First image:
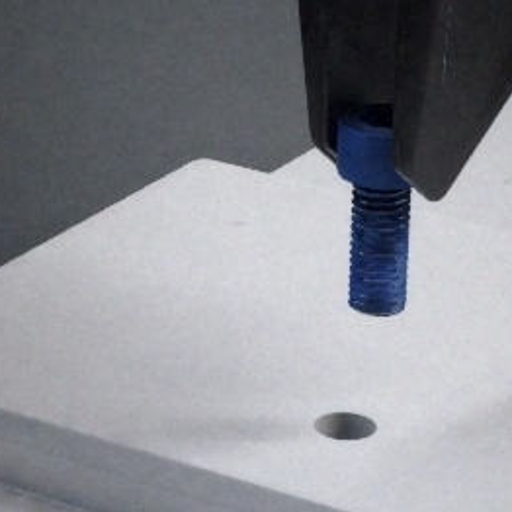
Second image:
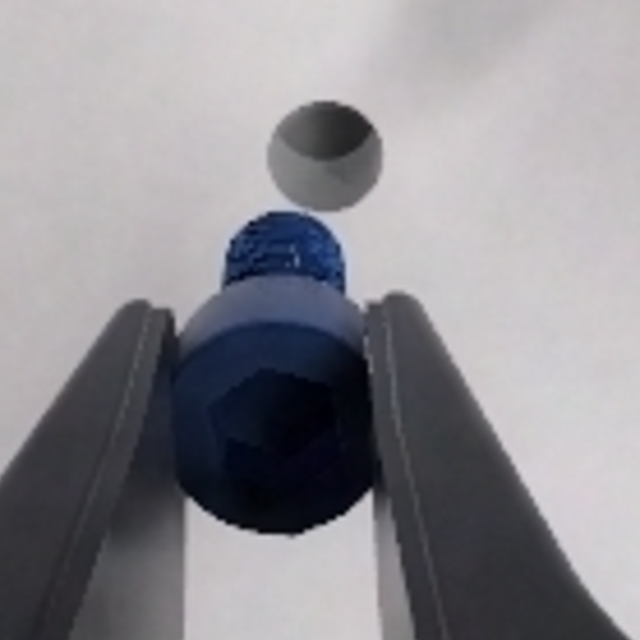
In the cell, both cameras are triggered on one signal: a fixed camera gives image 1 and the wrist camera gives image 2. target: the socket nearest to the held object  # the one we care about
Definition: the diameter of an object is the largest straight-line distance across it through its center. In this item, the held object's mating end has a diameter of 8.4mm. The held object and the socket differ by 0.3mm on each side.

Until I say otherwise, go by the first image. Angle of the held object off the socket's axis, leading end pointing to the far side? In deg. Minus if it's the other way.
1
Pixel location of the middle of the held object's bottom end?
[376, 305]
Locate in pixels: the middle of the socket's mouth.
[345, 425]
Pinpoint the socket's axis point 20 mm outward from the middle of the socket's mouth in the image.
[352, 298]
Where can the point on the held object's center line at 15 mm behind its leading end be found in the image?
[382, 207]
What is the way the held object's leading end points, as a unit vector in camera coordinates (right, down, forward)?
[-0.04, 0.90, 0.44]
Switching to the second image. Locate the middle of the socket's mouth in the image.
[325, 157]
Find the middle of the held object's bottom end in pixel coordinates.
[284, 264]
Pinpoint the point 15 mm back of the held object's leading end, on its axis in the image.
[279, 344]
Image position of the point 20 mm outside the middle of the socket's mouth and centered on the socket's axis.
[328, 242]
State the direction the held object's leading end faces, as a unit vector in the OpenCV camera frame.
[-0.01, -0.22, 0.98]
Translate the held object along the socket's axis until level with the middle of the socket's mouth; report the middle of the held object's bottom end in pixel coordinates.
[287, 180]
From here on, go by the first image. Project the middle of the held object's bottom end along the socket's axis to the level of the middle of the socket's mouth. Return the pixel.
[369, 427]
